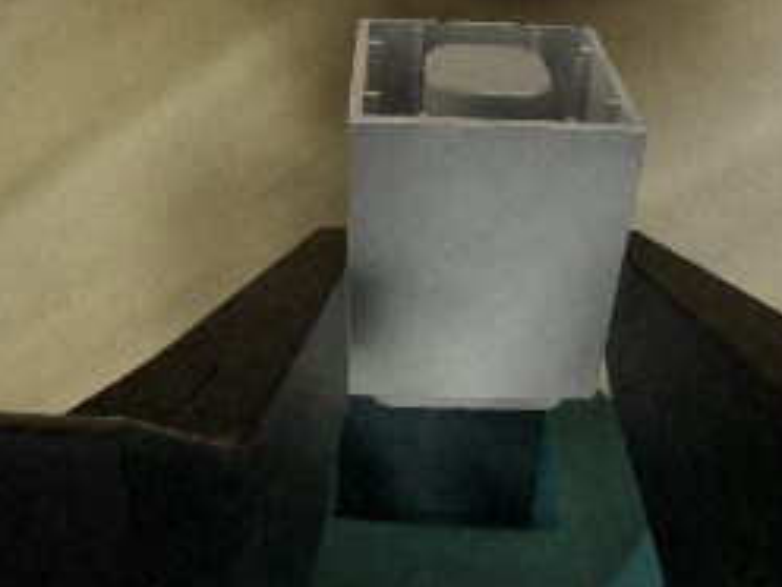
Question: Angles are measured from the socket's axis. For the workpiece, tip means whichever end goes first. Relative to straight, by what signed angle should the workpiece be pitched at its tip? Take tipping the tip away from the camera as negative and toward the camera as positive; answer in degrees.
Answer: +12°

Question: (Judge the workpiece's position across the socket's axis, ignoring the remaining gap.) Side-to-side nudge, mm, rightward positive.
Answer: -3.2 mm

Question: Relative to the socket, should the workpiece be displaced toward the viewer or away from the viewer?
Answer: Toward the viewer

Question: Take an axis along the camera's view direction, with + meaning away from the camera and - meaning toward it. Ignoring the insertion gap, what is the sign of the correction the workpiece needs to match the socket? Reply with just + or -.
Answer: -

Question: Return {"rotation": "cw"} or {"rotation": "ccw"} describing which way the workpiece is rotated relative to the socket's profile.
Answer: {"rotation": "ccw"}

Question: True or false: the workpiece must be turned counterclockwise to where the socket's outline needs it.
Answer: False

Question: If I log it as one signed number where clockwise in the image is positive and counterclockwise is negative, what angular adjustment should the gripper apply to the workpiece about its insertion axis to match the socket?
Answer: 5°
